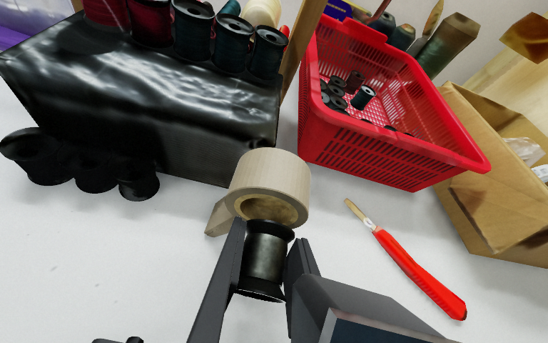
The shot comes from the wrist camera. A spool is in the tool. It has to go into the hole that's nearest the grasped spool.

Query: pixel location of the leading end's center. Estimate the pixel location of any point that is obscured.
[269, 230]
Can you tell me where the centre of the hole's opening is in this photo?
[265, 212]
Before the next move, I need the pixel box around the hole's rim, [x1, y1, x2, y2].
[240, 197, 292, 224]
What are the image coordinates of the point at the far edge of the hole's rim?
[263, 223]
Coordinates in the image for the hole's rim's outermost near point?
[268, 198]
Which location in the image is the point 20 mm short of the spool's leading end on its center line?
[261, 266]
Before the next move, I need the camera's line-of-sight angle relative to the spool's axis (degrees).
69.9
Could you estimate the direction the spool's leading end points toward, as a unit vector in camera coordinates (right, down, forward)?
[0.19, -0.79, 0.59]
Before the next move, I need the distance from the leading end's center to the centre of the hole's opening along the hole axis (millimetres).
8.6
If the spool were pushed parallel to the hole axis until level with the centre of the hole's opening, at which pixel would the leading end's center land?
[271, 217]
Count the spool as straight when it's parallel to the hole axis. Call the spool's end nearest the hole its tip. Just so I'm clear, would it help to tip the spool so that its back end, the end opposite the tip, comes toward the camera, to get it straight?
Yes
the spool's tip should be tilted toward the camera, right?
no
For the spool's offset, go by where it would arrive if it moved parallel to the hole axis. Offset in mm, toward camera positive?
-5.2 mm
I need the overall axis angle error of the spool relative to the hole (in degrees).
2.8
